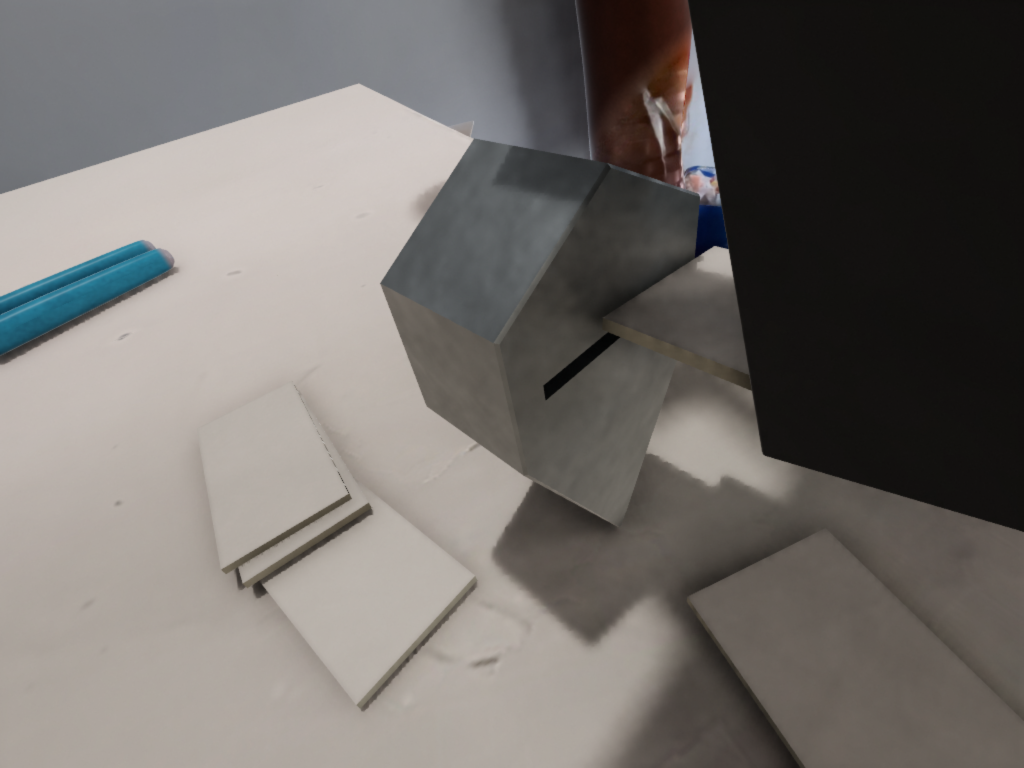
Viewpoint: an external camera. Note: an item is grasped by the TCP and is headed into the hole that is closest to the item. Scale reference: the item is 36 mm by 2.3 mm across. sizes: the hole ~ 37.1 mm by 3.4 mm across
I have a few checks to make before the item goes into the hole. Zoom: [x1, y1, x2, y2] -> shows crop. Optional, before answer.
[430, 70, 820, 460]
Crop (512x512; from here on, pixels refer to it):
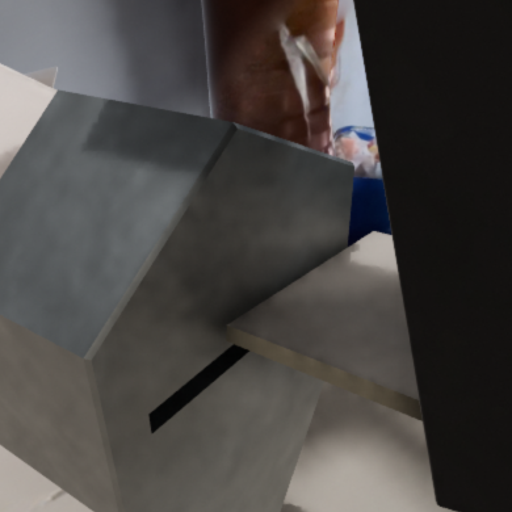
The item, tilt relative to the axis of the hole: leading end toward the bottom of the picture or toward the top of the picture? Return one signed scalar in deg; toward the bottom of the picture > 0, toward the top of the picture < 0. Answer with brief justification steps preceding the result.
Leading end at (306, 280)
10 mm back along its center line: (373, 302)
If it were straight, that would be at (373, 302)
The difference has a component of 0.9 px toward the top of the picture
At about 8.0 px/mm, that's 0.9 / 8.0 = 0.1 mm
Its back end leans asin(0.1 / 10) = 1° that way, so its leading end points toward the bottom of the picture
Answer: 1
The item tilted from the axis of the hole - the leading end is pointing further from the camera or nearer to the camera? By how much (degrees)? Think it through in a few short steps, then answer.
If it were straight, the item would be seen about 64° from end-on
It's seen about 64° from end-on
Its back end leans 64 - 64 = 0°
Answer: 0°
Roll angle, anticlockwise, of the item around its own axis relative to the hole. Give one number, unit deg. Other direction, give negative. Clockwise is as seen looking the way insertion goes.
-7
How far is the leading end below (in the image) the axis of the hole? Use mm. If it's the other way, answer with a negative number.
-11.1
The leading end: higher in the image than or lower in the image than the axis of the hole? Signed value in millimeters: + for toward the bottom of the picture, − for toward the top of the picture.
-11.1
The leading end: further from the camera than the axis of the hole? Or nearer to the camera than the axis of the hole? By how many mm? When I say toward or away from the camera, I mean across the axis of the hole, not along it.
8.0 mm further
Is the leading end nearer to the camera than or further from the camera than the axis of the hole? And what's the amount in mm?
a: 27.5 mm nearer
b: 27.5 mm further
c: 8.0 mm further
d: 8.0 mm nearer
c
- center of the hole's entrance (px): (243, 346)
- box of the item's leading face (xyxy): [226, 230, 373, 341]
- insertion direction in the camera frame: [-0.70, -0.40, 0.60]
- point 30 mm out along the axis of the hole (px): (469, 441)
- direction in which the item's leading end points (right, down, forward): [-0.70, -0.39, 0.60]
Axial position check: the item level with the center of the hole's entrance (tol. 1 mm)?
yes
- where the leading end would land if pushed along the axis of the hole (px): (301, 279)
